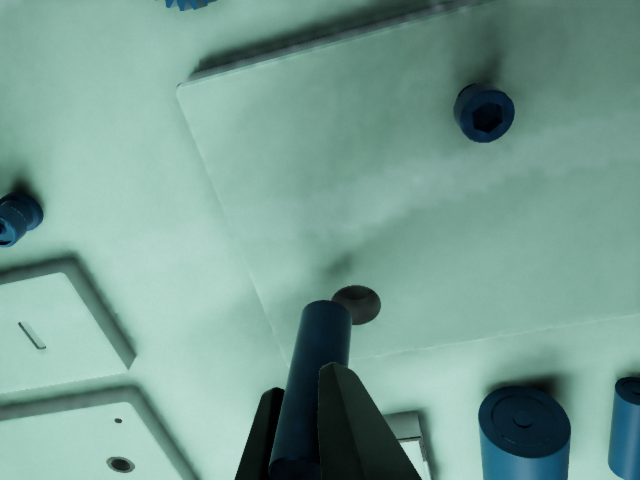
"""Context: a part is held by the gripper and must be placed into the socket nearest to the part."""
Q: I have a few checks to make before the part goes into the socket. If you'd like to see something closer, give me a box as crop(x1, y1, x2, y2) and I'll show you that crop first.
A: crop(140, 120, 490, 470)
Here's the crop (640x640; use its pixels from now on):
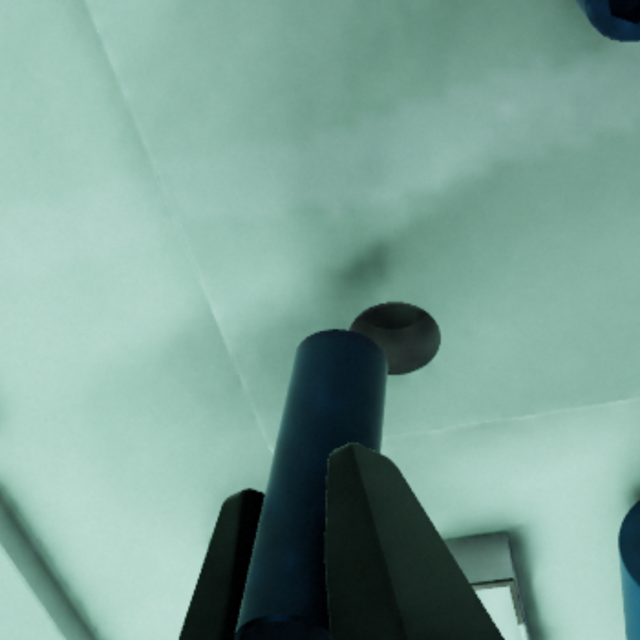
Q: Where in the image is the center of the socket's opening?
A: [394, 339]
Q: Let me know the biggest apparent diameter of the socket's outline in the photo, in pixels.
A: 93 px
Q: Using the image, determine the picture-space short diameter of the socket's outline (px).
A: 72 px
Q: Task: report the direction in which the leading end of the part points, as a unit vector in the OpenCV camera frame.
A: [0.12, -0.58, 0.81]
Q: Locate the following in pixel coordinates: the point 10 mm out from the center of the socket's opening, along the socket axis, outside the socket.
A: [395, 376]
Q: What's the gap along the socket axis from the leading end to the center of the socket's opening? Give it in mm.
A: 12.6 mm
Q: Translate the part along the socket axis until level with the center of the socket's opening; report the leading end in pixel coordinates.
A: [343, 315]
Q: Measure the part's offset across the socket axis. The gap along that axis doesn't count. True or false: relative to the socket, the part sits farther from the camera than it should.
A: False
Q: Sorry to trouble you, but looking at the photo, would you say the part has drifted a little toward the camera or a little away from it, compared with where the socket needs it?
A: toward
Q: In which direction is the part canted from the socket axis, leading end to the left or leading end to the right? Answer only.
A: Right
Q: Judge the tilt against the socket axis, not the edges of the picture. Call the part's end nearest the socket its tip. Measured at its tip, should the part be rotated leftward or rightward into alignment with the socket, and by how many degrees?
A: Leftward, 5°
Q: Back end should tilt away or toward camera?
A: toward
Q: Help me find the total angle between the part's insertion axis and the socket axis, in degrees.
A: 7 deg
